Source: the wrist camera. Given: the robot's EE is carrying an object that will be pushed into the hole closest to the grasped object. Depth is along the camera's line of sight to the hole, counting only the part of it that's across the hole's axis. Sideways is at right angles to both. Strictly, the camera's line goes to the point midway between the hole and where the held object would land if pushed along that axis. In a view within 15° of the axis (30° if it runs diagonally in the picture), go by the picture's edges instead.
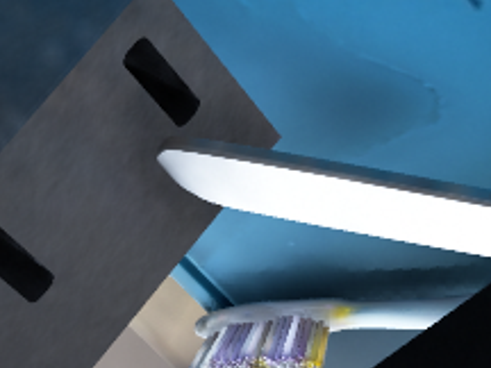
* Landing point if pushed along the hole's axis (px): (147, 153)
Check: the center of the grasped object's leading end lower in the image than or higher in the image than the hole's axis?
Lower
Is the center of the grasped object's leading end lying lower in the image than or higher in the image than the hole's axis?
Lower
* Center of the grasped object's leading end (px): (166, 164)
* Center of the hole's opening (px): (162, 83)
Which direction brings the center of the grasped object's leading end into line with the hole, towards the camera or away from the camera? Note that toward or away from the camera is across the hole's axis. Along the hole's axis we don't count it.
Towards
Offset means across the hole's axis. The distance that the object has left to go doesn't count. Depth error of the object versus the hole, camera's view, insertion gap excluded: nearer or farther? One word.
farther
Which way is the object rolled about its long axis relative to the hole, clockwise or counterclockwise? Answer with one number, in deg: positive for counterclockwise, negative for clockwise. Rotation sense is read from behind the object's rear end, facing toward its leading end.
-4
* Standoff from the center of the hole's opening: 4 mm
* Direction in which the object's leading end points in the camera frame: [-0.79, -0.14, 0.59]
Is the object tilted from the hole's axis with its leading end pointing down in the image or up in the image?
Down
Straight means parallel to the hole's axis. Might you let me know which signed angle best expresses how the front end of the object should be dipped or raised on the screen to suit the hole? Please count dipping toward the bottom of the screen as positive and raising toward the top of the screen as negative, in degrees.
-14°
